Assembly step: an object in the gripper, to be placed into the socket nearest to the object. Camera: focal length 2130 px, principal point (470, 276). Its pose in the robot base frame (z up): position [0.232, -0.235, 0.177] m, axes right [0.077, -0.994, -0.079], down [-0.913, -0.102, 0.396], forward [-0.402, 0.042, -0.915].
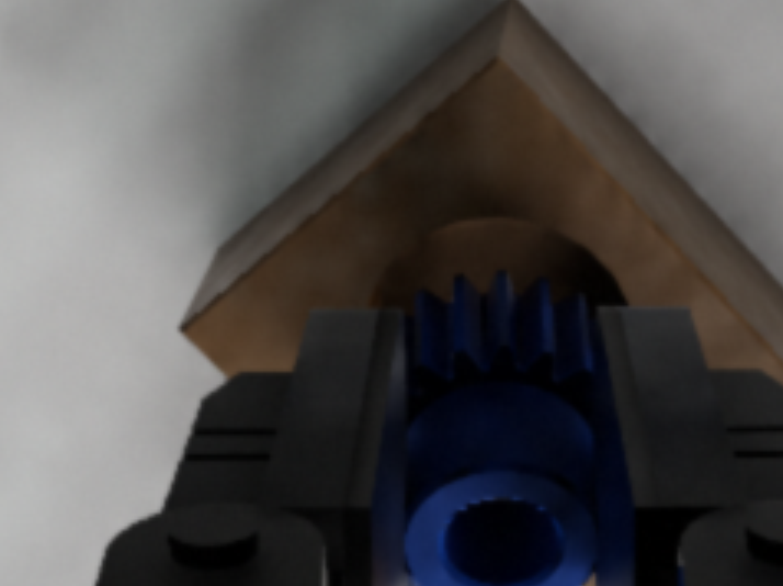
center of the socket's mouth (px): (498, 345)
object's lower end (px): (496, 381)
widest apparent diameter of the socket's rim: 274 px
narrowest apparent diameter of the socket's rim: 246 px
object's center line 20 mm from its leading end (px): (501, 542)
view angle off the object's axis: 36.7°
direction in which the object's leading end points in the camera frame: [-0.01, -0.56, 0.83]
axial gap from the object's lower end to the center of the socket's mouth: 5.8 mm
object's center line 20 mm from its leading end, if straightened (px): (477, 501)
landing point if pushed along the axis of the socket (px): (500, 351)
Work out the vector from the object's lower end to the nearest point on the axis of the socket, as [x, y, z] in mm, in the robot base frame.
[0.5, 0.2, 0.0]
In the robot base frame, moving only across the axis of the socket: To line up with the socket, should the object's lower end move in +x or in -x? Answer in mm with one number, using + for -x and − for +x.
-0.5
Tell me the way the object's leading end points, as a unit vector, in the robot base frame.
[0.17, 0.10, -0.98]
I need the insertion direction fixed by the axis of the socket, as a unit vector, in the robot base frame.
[0.00, 0.00, -1.00]
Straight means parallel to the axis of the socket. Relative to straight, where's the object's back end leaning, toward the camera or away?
It's leaning away from the camera.
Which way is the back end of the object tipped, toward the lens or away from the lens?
Away from the lens
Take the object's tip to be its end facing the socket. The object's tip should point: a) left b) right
b
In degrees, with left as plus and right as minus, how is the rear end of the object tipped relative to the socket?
-6.3°
